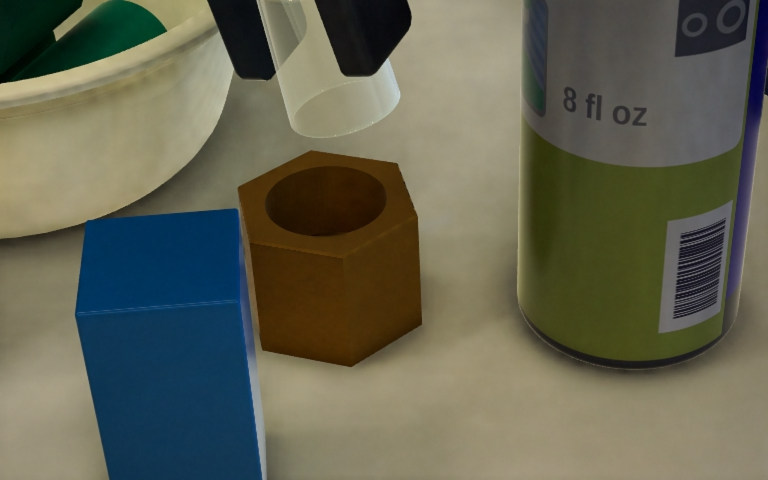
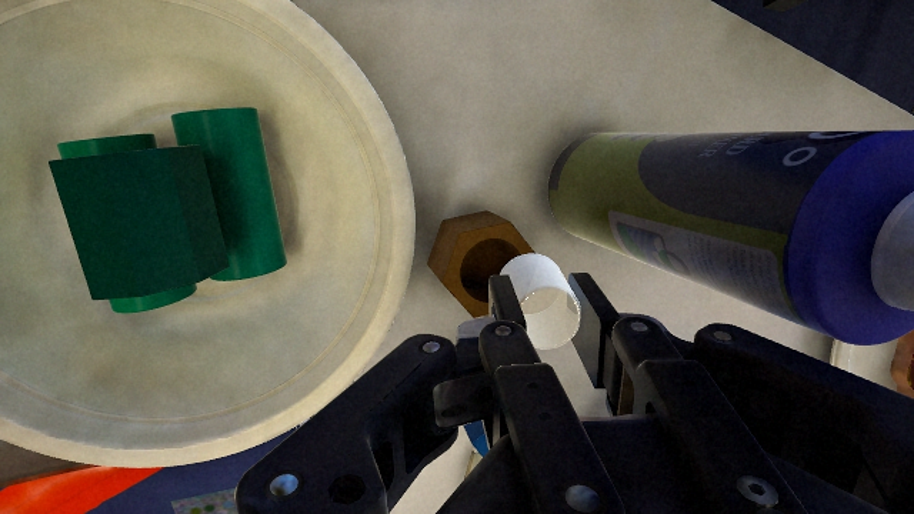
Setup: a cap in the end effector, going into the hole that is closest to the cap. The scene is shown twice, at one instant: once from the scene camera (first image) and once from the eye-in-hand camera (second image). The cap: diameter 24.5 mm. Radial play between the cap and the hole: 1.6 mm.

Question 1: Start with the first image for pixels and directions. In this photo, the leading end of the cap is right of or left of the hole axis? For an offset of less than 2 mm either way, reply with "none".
right
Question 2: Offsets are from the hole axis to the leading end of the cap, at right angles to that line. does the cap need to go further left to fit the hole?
yes
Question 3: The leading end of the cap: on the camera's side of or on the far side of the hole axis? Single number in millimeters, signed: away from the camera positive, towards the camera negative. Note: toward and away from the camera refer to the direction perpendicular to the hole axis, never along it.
-3
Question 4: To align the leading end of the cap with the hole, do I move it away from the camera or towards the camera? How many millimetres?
3 mm away
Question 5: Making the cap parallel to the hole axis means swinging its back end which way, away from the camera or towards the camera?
towards
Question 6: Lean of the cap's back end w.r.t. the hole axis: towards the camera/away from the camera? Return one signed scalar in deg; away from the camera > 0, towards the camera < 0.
+5
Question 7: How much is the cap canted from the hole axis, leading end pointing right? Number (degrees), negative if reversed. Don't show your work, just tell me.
+12
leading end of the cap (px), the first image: (345, 108)
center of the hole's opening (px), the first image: (325, 200)
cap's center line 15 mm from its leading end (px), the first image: (326, 46)
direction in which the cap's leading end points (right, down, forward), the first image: [0.25, 0.82, 0.51]
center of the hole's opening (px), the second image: (492, 270)
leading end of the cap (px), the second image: (530, 285)
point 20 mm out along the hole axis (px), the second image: (509, 284)
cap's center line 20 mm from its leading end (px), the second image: (540, 305)
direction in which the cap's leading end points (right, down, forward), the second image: [-0.04, -0.28, 0.96]
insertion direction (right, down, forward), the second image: [-0.25, -0.23, 0.94]
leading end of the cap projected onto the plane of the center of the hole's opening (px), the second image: (506, 267)
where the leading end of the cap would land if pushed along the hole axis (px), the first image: (351, 204)
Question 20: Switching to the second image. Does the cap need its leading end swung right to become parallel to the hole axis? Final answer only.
no
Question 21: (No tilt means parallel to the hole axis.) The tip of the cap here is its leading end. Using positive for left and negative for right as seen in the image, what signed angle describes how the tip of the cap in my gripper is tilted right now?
-13°
